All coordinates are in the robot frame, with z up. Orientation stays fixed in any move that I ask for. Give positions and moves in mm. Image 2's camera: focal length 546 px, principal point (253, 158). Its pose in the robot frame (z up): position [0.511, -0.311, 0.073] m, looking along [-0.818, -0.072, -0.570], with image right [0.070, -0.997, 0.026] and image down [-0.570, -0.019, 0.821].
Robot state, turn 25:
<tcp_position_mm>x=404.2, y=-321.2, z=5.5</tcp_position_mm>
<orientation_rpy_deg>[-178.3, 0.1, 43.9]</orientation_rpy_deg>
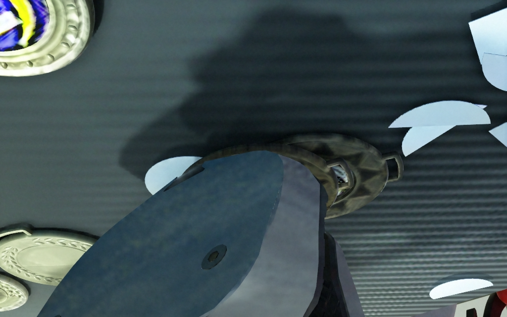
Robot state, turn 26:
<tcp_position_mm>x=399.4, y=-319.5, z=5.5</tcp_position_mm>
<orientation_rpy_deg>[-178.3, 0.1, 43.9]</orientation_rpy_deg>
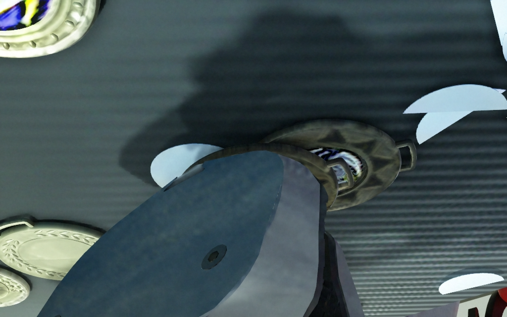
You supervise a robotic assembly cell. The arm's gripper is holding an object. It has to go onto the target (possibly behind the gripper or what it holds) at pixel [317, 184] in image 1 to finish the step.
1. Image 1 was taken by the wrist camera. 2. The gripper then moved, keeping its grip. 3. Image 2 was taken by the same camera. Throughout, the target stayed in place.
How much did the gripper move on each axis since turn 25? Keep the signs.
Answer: x=-4.8, y=1.7, z=0.0
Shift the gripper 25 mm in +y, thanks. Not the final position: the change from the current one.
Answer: x=0.0, y=25.0, z=0.0
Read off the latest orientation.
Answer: [-178.3, 0.1, 43.9]
